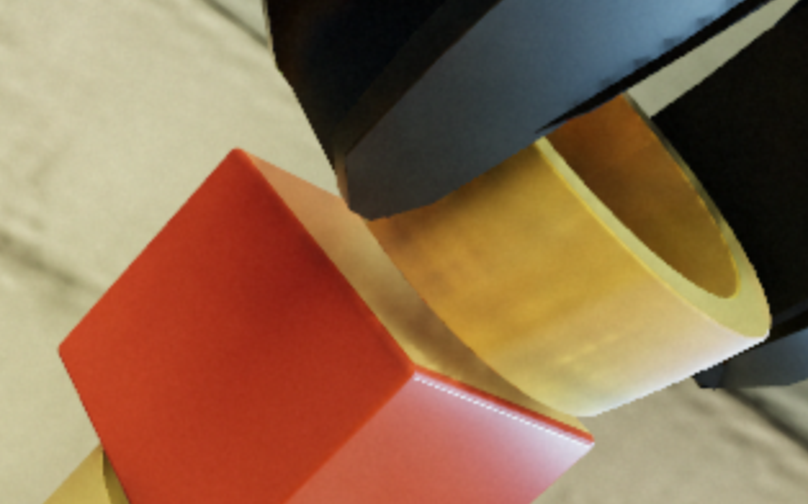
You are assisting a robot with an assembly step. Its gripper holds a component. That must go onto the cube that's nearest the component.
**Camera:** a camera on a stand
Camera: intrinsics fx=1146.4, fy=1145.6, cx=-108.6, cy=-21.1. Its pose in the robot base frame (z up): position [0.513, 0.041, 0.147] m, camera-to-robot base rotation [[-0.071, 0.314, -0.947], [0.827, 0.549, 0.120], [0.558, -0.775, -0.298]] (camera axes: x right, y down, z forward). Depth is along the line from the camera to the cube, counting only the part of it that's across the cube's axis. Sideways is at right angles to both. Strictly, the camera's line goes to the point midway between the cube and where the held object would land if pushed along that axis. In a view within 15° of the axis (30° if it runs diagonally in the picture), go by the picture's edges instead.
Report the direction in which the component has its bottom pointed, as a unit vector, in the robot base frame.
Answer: [-0.27, -0.09, -0.96]
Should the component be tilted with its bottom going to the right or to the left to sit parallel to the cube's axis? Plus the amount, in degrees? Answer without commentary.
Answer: 13.2° right
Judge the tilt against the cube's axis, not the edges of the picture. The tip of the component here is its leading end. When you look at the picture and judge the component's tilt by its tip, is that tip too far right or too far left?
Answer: The tip is too far left.
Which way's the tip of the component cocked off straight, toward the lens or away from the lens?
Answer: Away
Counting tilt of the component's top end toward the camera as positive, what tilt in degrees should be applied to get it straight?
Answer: -10.1°
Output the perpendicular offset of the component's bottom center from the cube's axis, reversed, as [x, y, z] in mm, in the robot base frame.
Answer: [2.0, 1.2, 0.0]
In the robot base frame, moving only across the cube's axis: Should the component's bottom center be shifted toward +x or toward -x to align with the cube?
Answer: +x
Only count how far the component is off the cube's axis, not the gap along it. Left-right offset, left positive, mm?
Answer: 2 mm
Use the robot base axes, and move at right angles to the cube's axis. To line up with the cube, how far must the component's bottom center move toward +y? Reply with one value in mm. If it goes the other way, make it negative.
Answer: 1
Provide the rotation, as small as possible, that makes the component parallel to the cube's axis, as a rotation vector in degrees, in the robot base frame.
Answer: [5, -16, 0]
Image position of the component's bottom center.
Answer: [452, 206]
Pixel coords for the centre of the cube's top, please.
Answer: [409, 285]
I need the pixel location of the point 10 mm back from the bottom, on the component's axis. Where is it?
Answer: [546, 150]
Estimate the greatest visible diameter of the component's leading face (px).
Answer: 473
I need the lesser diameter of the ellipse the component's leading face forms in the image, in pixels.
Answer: 146
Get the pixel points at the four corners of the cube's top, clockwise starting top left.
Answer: [232, 140], [404, 226], [604, 444], [414, 368]
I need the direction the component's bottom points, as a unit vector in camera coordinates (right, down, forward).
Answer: [-0.59, 0.61, 0.53]
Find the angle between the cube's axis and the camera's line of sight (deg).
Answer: 77.0
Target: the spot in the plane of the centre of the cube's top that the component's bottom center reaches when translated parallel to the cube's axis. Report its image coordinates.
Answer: [392, 267]
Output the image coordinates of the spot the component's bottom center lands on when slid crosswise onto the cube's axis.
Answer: [470, 223]
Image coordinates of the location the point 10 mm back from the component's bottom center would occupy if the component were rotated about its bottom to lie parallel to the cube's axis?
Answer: [528, 128]
